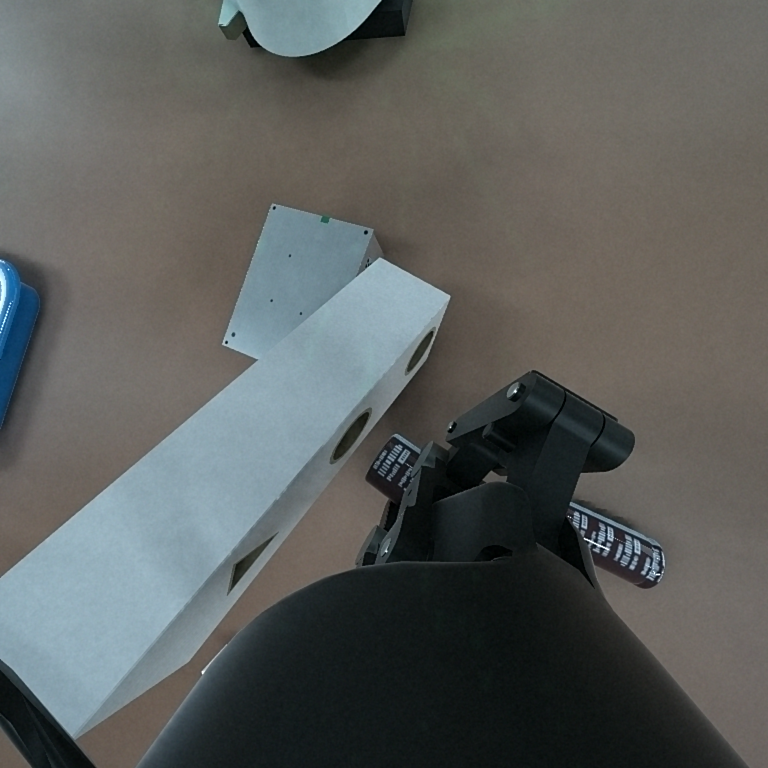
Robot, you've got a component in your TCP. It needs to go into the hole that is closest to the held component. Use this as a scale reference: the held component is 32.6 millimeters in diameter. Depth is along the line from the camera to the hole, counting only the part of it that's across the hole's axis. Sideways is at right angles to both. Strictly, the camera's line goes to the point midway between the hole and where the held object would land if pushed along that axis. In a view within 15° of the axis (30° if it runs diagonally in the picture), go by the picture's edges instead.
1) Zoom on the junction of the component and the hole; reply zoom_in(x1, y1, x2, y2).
zoom_in(310, 380, 430, 500)
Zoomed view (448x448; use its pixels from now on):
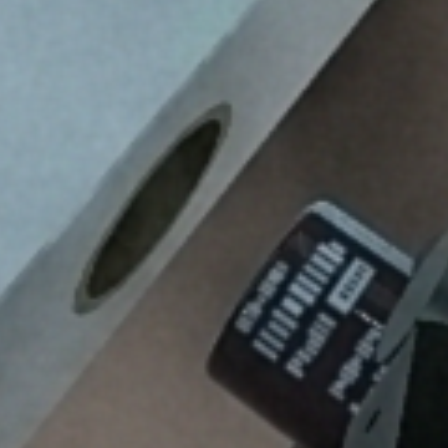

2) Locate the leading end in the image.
x=262, y=284

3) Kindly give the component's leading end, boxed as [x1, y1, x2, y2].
[200, 198, 320, 372]

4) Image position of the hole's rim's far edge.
x=173, y=220

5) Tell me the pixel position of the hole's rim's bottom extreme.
x=91, y=298

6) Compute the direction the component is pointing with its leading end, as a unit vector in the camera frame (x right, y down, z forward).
[-0.82, -0.53, 0.23]

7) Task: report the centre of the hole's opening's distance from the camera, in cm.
17.6 cm

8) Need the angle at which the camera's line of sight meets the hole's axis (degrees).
78

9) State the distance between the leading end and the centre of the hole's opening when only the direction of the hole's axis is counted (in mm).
20.2

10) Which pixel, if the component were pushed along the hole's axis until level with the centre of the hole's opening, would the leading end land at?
x=160, y=209

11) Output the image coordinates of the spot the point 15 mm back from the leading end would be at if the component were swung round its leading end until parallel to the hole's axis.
x=341, y=341

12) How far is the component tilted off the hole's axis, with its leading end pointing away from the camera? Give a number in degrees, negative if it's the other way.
1

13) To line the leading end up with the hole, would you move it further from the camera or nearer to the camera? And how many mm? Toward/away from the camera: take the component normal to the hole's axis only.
Can't tell exactly from this view: somewhere between 8.0 mm nearer and 4.0 mm further. I'd look again from closer, or from another side.
